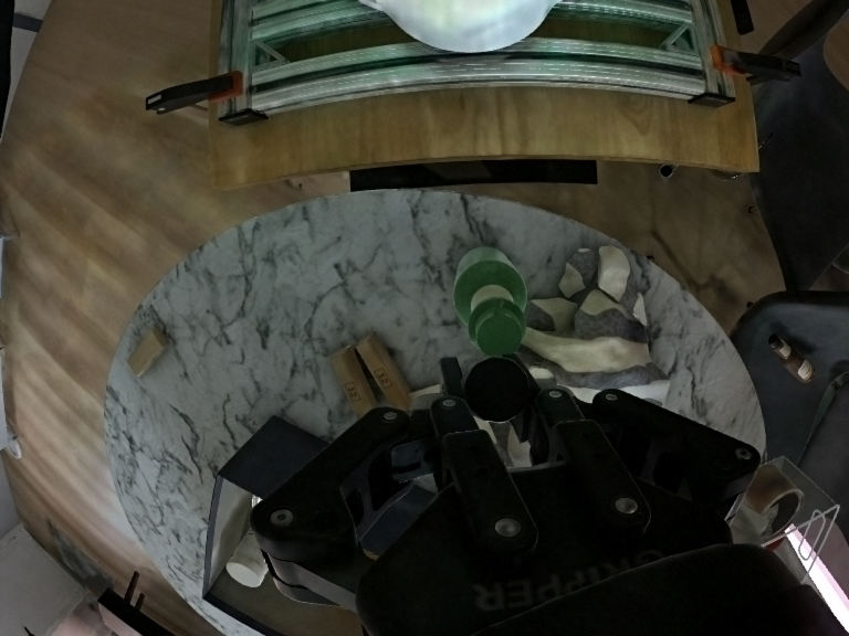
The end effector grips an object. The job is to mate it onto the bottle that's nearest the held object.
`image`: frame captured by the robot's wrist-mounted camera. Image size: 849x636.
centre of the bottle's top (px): (499, 337)
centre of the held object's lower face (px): (489, 389)
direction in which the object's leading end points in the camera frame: [-0.02, 0.16, 0.99]
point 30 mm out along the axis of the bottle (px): (504, 362)
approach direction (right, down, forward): [0.11, -0.26, 0.96]
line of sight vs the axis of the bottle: 19°
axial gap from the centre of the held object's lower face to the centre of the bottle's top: 33.8 mm
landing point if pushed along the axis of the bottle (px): (486, 357)
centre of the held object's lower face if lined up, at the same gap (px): (505, 366)
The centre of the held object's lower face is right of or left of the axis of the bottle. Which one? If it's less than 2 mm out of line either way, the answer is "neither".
left
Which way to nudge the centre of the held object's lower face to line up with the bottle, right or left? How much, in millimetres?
right, 7.1 mm
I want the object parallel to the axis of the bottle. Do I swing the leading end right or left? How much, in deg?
right, 12°
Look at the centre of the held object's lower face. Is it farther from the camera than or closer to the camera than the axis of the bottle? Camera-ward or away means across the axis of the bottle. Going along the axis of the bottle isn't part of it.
farther
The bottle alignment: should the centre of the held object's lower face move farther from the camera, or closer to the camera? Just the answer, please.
closer
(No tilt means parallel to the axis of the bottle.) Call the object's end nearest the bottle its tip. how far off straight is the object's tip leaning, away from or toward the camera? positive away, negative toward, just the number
+23°
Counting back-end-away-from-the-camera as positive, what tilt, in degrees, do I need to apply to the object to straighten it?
23 degrees
